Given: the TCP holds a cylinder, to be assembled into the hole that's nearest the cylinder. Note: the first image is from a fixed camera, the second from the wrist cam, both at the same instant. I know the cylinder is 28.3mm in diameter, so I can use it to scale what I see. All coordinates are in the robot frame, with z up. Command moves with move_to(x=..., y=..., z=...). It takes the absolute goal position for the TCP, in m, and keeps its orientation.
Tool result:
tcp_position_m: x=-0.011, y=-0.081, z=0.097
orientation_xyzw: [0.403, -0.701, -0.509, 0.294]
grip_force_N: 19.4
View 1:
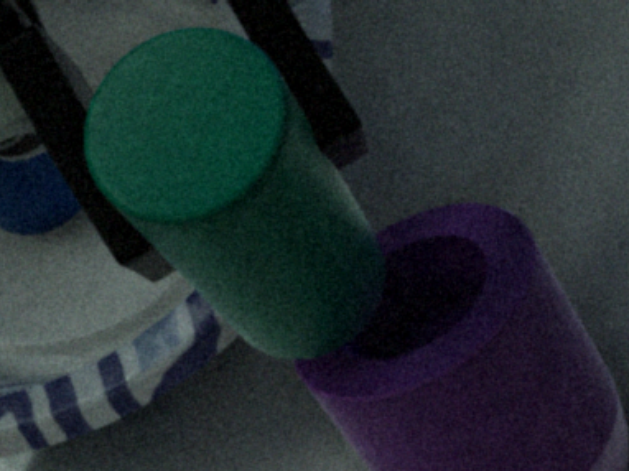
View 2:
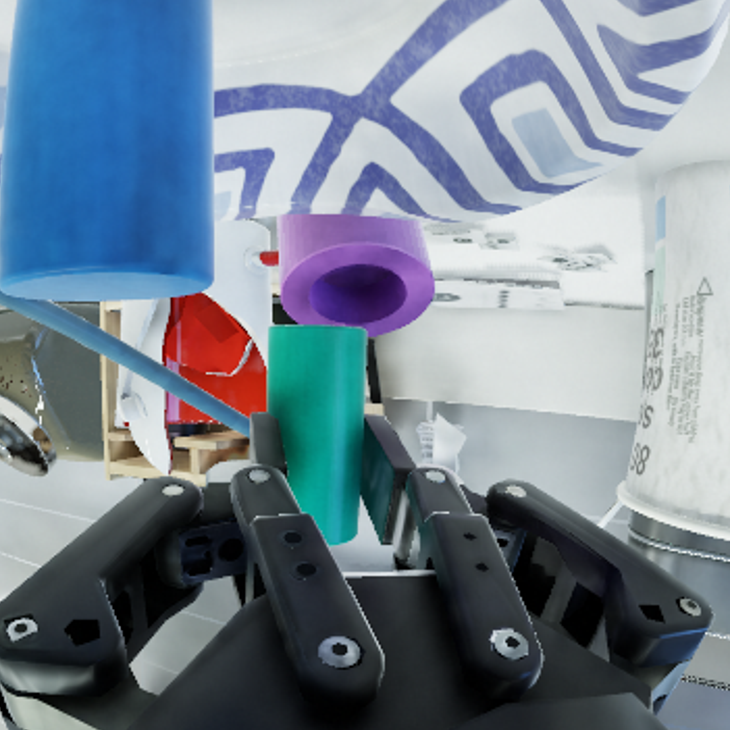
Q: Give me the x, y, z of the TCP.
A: x=-0.011, y=-0.081, z=0.097
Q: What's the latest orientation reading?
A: [0.403, -0.701, -0.509, 0.294]
